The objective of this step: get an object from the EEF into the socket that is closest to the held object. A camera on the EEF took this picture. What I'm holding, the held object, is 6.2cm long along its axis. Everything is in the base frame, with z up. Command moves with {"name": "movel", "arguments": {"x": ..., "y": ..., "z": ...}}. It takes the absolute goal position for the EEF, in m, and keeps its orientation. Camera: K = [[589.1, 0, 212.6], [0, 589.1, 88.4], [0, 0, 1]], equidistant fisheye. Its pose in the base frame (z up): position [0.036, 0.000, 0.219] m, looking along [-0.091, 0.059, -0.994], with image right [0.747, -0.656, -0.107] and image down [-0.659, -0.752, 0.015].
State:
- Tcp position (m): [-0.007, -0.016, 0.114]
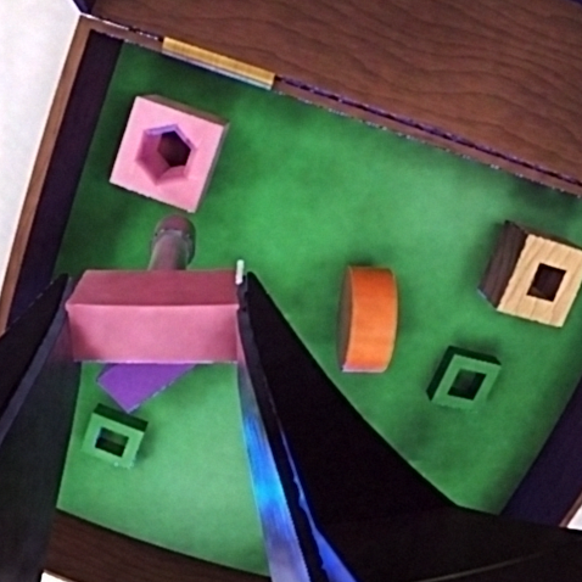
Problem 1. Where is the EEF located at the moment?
[-0.007, -0.016, 0.114]

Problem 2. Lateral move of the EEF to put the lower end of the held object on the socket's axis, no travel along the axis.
{"name": "movel", "arguments": {"x": 0.004, "y": 0.002, "z": 0.114}}

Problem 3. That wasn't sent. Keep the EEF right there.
{"name": "movel", "arguments": {"x": -0.007, "y": -0.016, "z": 0.114}}
